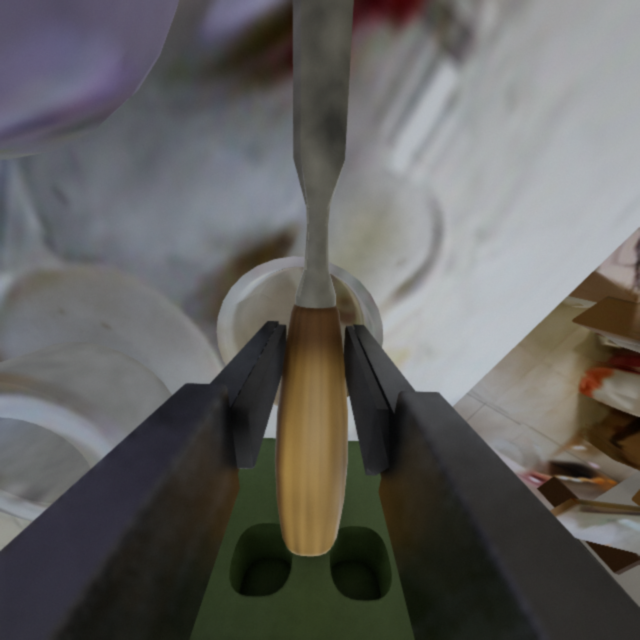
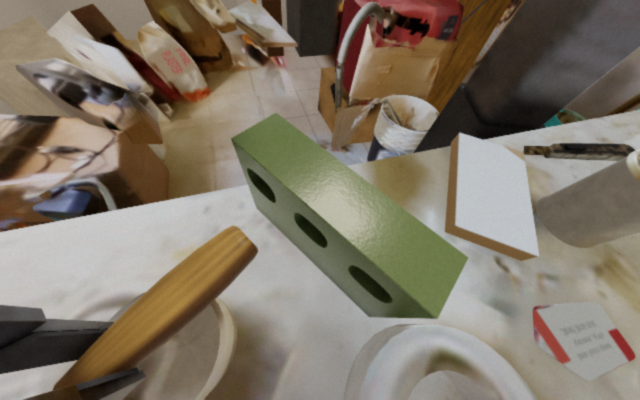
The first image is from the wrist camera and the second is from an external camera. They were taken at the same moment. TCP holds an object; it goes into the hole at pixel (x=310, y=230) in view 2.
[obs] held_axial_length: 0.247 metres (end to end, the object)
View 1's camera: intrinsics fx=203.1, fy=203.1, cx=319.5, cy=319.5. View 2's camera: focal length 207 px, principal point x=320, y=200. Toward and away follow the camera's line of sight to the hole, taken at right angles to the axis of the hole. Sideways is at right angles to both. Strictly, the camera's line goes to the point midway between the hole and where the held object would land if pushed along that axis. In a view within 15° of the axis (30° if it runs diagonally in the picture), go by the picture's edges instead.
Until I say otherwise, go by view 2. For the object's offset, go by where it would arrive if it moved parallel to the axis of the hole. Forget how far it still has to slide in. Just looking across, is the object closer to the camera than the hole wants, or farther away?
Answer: farther away
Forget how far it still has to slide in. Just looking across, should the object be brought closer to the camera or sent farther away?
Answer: closer
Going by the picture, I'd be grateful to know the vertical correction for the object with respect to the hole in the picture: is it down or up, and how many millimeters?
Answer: Down, 24.8 mm
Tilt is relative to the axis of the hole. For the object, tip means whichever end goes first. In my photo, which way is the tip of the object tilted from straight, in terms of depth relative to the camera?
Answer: Toward the camera
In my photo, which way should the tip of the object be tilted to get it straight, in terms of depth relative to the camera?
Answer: Away from the camera
